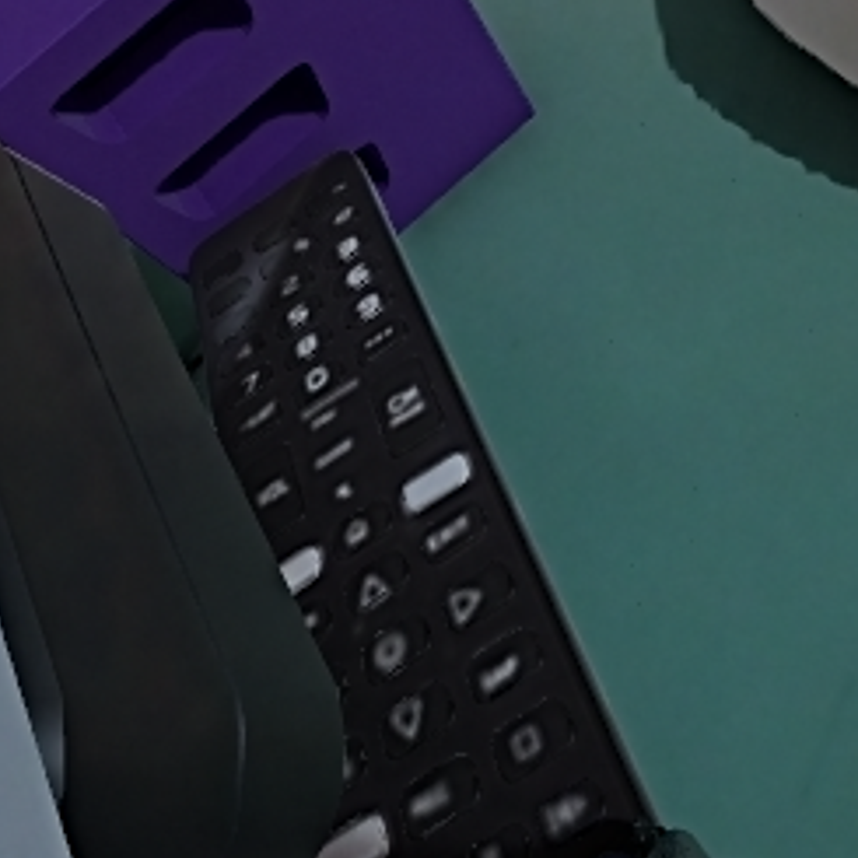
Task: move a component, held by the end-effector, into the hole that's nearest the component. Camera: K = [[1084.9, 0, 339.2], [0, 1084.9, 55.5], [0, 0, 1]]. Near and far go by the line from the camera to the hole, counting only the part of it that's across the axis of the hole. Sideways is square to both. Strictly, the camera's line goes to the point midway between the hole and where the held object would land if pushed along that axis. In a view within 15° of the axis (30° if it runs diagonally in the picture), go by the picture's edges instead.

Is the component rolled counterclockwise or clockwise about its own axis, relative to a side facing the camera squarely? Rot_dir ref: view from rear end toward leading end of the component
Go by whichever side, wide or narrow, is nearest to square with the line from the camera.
Counterclockwise
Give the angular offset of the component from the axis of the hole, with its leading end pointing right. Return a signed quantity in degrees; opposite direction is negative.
11
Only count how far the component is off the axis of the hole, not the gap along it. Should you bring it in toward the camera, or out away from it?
In toward the camera
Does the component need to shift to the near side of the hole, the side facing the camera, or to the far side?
near
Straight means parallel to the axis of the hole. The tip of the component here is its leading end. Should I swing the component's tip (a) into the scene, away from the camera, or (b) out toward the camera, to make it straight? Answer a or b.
b
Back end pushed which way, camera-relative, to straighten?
Away from the camera.
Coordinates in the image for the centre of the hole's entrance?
(248,147)
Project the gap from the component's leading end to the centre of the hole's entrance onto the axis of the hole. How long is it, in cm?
1.52 cm
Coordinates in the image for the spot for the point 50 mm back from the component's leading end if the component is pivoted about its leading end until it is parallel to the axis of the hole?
(403,379)
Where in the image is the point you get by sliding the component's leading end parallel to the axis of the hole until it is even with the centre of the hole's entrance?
(256,179)
